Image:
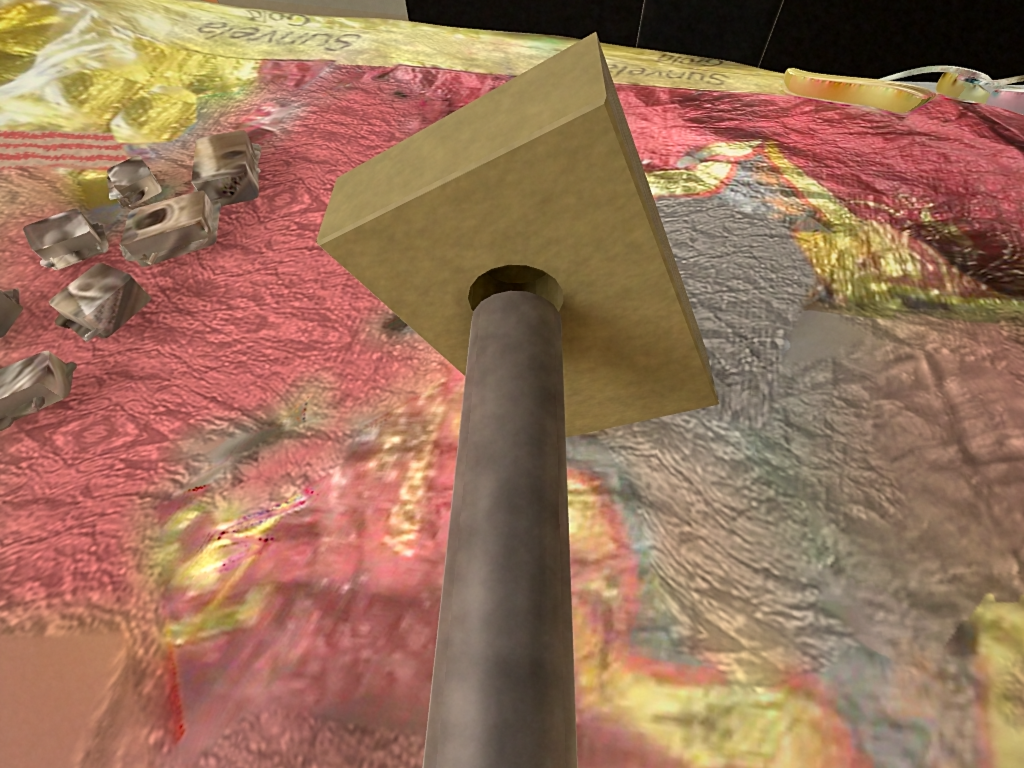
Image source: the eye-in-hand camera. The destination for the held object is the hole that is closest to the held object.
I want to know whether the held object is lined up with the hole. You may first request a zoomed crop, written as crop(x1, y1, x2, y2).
crop(240, 168, 840, 768)
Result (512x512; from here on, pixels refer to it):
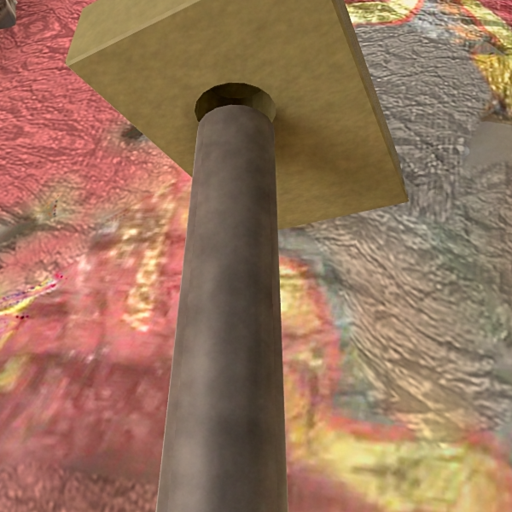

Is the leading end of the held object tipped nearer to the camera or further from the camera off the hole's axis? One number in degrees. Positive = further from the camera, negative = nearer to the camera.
4

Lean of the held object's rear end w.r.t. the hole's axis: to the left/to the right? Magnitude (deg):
Left, 1°

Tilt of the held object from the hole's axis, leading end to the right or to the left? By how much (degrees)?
Right, 1°

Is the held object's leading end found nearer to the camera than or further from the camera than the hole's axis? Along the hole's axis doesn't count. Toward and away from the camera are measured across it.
Further

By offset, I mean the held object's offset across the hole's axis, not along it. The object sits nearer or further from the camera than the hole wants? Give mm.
Further, 3 mm.

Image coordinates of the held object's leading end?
(235, 133)

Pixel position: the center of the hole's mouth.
(235, 112)

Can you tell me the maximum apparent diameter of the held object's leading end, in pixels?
76 px

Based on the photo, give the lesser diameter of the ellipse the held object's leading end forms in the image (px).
52 px

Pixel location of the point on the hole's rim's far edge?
(234, 138)

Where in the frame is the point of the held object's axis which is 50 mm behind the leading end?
(229, 300)

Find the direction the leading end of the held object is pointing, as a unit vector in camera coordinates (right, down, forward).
[0.03, -0.81, 0.59]

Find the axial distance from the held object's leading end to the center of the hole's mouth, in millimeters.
5 mm

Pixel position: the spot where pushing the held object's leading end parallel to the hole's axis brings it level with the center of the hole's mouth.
(236, 119)
